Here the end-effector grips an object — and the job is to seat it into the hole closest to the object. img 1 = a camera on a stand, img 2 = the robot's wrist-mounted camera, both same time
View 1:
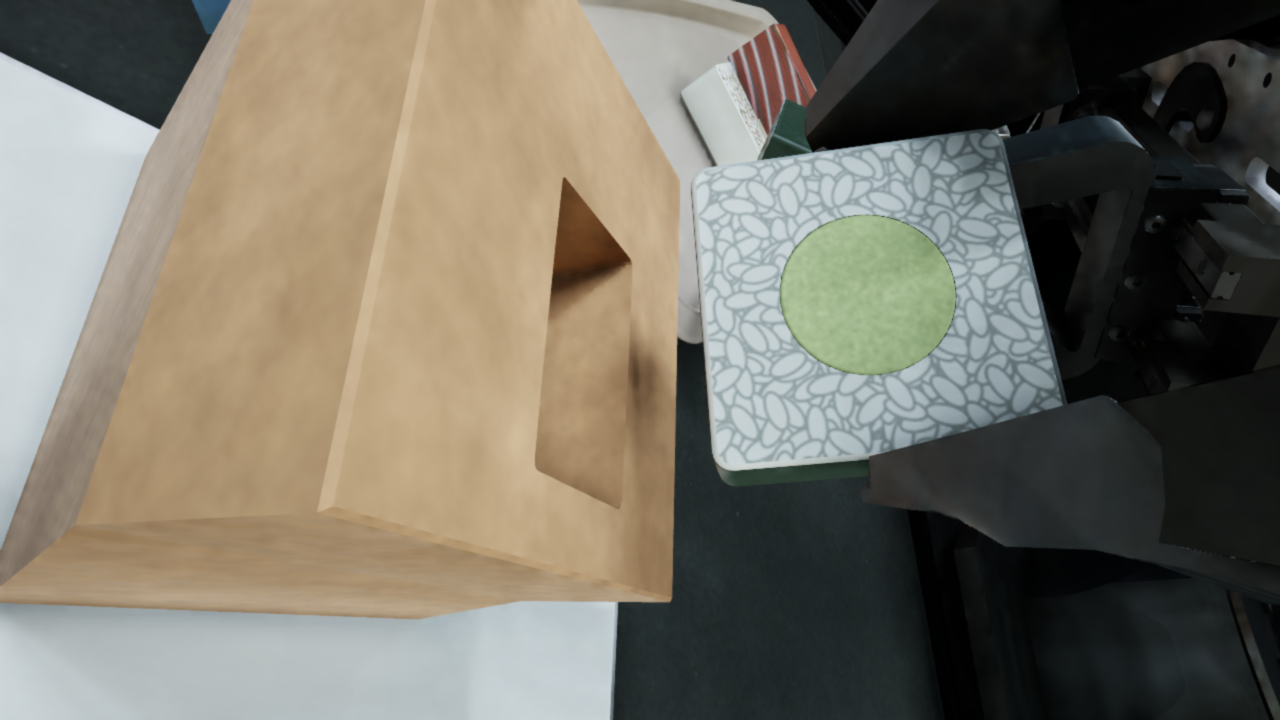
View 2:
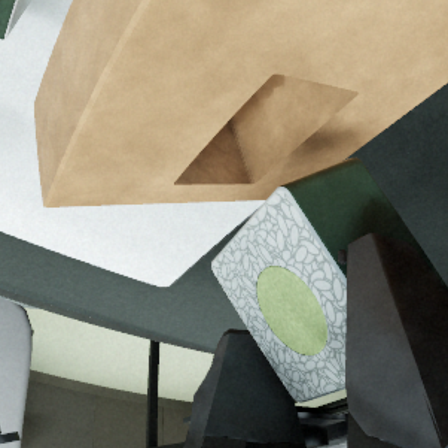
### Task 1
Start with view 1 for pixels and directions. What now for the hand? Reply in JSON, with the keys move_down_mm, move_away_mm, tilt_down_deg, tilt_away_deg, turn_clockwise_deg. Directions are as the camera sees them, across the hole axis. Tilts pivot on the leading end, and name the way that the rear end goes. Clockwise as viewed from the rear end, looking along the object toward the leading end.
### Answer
{"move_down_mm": -0.7, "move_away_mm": 1.9, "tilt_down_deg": -2, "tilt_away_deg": -14, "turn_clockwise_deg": 9}
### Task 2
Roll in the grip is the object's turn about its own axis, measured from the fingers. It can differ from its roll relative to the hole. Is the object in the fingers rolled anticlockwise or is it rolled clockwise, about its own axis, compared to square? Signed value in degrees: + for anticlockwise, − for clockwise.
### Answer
+9.6
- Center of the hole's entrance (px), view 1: (592, 346)
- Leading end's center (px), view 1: (705, 336)
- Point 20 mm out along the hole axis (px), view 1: (732, 327)
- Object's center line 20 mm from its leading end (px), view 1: (866, 321)
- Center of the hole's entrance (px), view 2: (261, 139)
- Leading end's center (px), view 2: (276, 212)
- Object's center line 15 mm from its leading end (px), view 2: (316, 274)
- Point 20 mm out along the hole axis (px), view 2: (291, 223)
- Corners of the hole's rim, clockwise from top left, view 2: (272, 72), (361, 92), (254, 184), (171, 184)
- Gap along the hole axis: 17 mm
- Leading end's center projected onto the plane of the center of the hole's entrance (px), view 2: (253, 142)
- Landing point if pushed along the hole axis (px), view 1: (587, 352)
